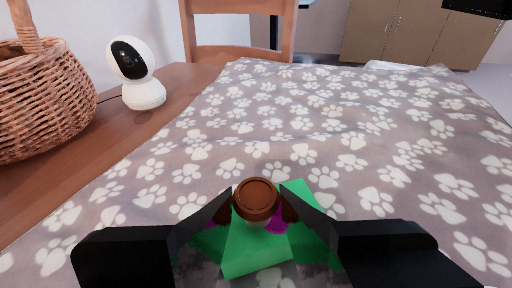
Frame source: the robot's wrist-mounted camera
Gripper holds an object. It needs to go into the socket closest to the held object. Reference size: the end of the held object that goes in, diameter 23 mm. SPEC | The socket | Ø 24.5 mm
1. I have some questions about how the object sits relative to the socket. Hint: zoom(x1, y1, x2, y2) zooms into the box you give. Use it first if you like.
zoom(200, 140, 340, 280)
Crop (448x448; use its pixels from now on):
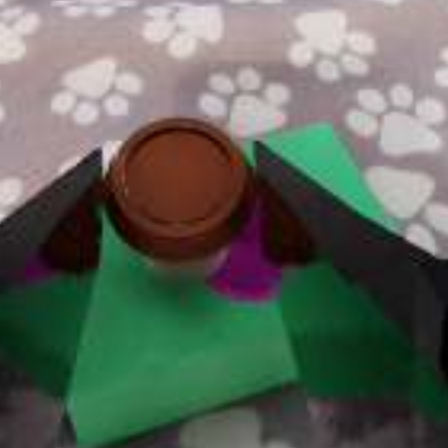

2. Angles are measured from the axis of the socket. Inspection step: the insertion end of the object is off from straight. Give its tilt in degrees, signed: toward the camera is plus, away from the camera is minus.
-8°

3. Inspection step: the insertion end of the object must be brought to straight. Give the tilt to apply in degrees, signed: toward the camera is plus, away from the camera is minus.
8°

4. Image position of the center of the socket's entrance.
[249, 242]

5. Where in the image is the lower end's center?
[184, 242]

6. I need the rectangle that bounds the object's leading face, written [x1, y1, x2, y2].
[141, 202, 227, 286]

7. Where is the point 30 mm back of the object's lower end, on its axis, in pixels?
[178, 178]

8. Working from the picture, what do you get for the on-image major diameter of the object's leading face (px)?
87 px

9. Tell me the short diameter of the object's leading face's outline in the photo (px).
84 px

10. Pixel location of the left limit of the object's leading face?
[141, 242]

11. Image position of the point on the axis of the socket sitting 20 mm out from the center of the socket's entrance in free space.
[251, 190]

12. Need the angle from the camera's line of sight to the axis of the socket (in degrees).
32°

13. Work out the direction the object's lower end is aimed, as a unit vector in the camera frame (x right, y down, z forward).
[0.05, 0.68, 0.73]

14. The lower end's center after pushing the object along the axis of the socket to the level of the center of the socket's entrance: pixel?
[184, 248]

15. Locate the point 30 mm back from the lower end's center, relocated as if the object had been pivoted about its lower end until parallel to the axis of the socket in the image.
[179, 159]

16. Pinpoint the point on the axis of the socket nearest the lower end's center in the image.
[249, 236]
